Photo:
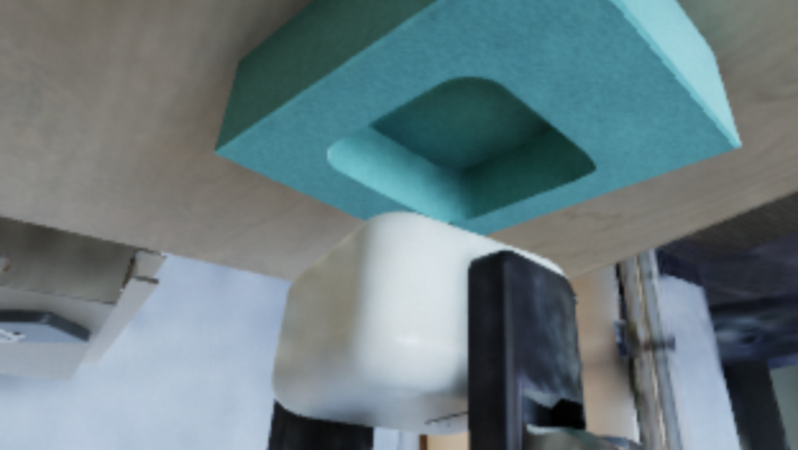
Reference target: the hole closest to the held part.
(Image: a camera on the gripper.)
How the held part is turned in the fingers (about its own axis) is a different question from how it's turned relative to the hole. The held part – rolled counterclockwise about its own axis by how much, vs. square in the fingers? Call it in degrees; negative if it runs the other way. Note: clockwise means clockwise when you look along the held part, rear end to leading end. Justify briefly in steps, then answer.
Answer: Across its leading end, its midline runs from (337, 238) to (501, 289)
Square in the fingers, that would run from (351, 230) to (486, 294)
So it's rolled about 14° counterclockwise
Answer: 14
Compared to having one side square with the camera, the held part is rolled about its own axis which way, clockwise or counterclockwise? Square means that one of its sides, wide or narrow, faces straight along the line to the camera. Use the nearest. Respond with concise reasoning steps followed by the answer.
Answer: Across its leading end, its midline runs from (337, 238) to (501, 289)
Square to the camera, that would run from (328, 260) to (522, 271)
So it's rolled about 32° clockwise
Answer: Clockwise
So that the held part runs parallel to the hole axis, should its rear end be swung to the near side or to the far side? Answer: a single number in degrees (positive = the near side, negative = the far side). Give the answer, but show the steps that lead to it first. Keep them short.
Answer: If it were straight, the held part would be seen about 68° from end-on
It's seen about 66° from end-on
Its rear end leans 68 - 66 = 2° to the near side, so its leading end points to the far side
Answer: -2
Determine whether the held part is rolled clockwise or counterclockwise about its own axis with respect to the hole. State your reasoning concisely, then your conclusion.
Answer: Across its leading end, its midline runs from (337, 238) to (501, 289)
Matched to the hole, that would run from (351, 230) to (486, 294)
So it's rolled about 14° counterclockwise
Answer: Counterclockwise
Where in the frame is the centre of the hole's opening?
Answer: (460, 163)
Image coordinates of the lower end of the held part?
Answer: (426, 265)
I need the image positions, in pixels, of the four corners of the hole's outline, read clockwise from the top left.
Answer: (310, 157), (475, 63), (606, 169), (450, 227)
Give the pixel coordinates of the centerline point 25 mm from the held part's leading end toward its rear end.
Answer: (418, 392)
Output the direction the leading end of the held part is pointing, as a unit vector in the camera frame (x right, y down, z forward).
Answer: [0.03, -0.83, 0.56]
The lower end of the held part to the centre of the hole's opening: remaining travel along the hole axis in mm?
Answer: 26.7 mm
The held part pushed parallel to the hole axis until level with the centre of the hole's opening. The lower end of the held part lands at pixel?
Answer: (430, 157)
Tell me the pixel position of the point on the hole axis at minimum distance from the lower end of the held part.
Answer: (459, 270)
